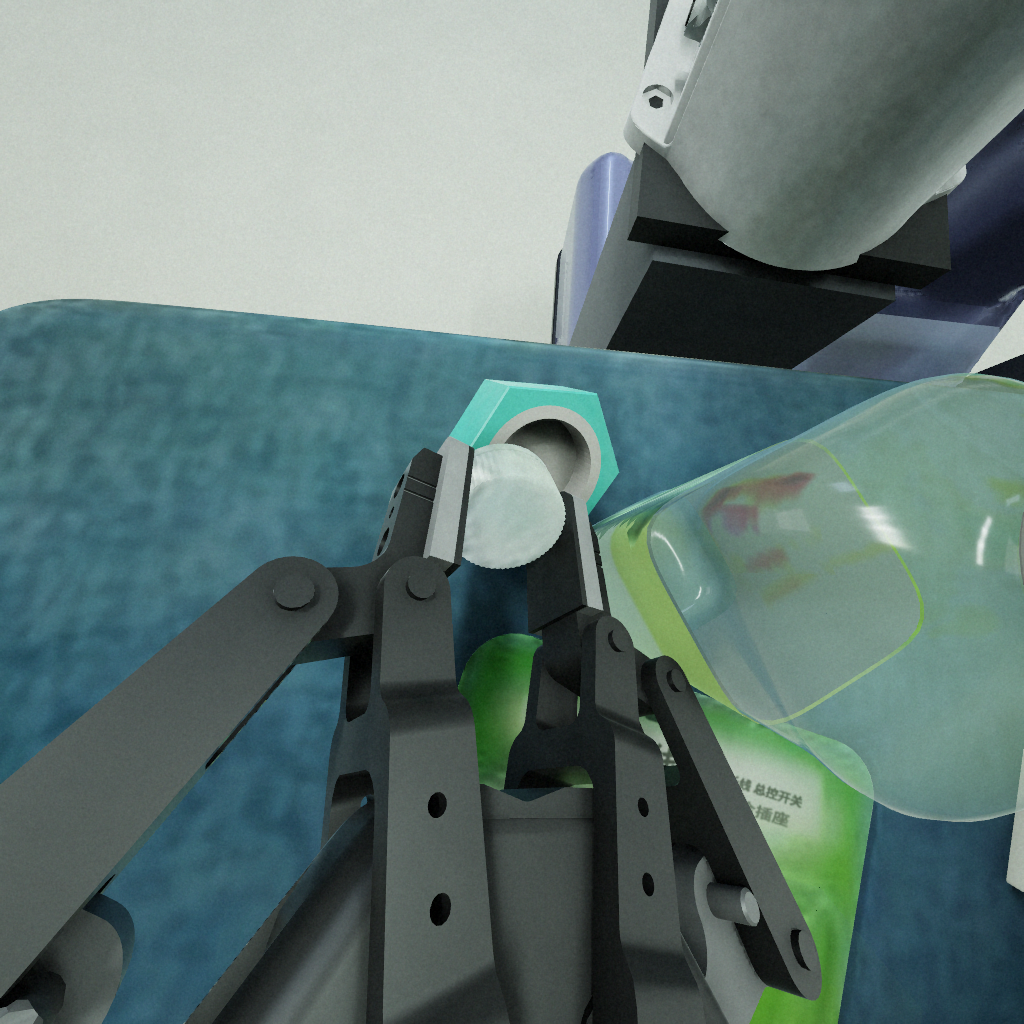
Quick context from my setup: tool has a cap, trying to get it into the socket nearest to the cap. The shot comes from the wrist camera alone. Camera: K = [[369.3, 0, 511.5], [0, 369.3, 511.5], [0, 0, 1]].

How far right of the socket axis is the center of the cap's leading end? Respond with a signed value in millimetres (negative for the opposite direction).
-17.0

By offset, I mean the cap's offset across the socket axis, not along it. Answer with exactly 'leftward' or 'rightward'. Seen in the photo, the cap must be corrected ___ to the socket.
rightward

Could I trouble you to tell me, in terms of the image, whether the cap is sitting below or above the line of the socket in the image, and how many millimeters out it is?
Below, 2.7 mm

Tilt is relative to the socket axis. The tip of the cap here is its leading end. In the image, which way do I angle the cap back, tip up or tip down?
Tip down

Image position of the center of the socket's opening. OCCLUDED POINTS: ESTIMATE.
x=544, y=472

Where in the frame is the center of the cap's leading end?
x=498, y=492

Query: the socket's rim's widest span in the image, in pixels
108 px

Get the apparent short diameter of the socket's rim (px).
92 px

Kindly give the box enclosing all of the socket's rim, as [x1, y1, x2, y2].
[493, 418, 590, 521]

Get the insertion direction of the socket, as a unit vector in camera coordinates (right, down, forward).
[-0.34, -0.39, 0.86]

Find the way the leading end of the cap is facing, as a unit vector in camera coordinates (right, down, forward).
[-0.17, -0.58, 0.80]

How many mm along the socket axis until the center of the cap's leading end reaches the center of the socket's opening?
5.0 mm

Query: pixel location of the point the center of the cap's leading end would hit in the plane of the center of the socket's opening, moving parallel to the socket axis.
x=493, y=486
